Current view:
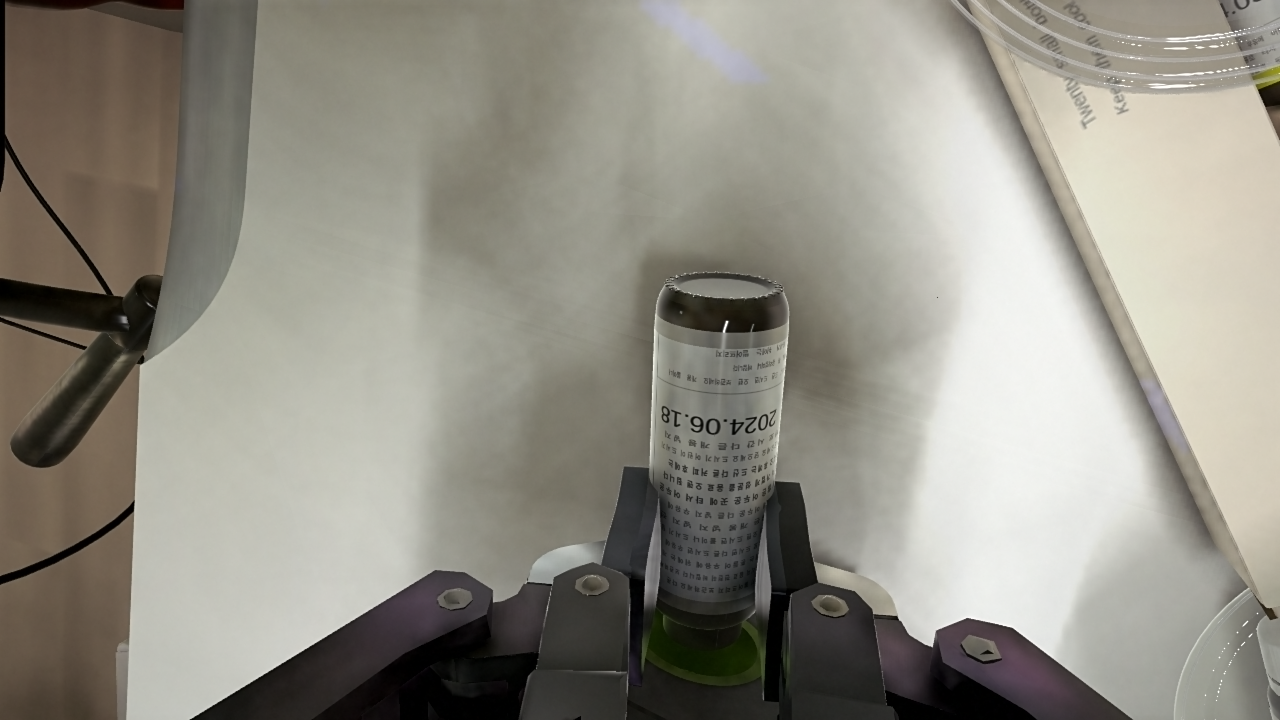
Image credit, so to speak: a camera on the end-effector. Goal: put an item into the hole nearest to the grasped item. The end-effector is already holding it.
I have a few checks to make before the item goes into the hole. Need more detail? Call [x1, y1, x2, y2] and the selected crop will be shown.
[520, 140, 1100, 720]
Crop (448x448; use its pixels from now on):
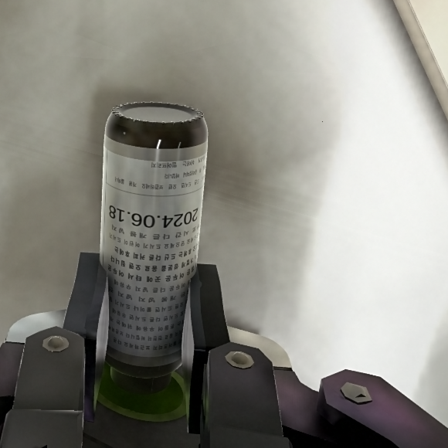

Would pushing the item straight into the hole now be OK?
No. Swing the item's rear end 9° right and 7° to the far side, pivoting on its leading end. Shift the item 2 mm to the far side. Then slide it straight in.

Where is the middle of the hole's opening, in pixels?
(137, 384)

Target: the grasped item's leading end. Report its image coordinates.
(140, 374)

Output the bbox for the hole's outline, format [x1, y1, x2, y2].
[91, 357, 183, 414]

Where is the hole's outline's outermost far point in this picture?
(143, 361)

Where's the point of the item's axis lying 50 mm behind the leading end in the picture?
(151, 199)

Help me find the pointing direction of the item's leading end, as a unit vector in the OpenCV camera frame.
[-0.03, 0.95, 0.32]

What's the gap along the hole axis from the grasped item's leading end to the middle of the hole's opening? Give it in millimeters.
4 mm

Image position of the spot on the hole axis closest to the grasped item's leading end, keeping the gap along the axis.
(140, 371)

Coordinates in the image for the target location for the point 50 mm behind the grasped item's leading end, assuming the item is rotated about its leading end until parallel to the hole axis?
(184, 196)

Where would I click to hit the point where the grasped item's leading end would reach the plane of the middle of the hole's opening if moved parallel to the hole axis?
(137, 387)

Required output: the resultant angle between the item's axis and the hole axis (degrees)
11°
